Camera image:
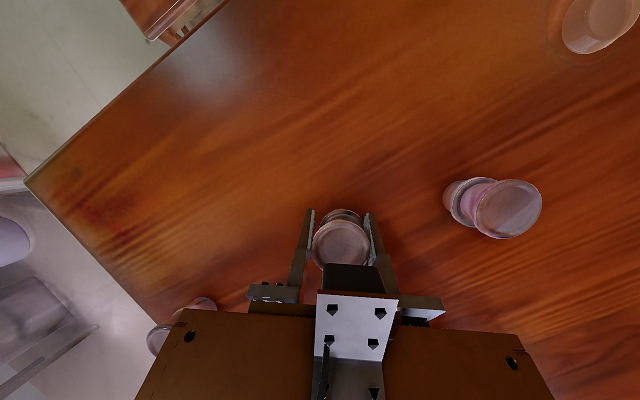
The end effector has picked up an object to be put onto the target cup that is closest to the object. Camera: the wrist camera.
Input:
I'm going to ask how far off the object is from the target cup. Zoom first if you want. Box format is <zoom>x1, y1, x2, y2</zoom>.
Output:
<zoom>300, 180, 400, 280</zoom>
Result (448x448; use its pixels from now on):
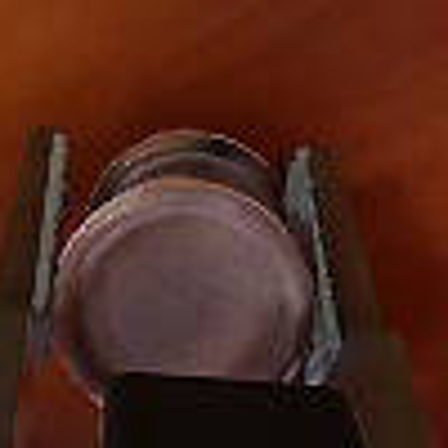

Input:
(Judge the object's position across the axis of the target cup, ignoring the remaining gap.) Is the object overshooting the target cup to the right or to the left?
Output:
left

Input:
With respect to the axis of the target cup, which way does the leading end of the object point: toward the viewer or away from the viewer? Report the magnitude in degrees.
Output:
3 deg away

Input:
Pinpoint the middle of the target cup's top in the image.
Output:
(189, 240)

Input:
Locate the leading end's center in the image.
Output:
(172, 253)

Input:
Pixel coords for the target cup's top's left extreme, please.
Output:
(83, 253)

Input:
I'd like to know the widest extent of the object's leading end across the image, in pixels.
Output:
163

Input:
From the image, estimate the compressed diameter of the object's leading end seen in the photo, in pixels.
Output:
153

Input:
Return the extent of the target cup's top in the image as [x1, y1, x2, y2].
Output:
[83, 138, 299, 337]

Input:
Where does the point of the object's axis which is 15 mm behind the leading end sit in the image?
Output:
(178, 286)

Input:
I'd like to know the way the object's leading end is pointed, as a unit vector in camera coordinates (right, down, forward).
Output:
[0.04, -0.18, 0.98]

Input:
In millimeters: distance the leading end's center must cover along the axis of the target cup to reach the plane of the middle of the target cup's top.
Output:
5.2 mm

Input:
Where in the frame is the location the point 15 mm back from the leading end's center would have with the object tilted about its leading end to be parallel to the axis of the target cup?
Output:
(177, 291)

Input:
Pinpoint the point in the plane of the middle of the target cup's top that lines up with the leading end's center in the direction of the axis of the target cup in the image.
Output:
(171, 241)
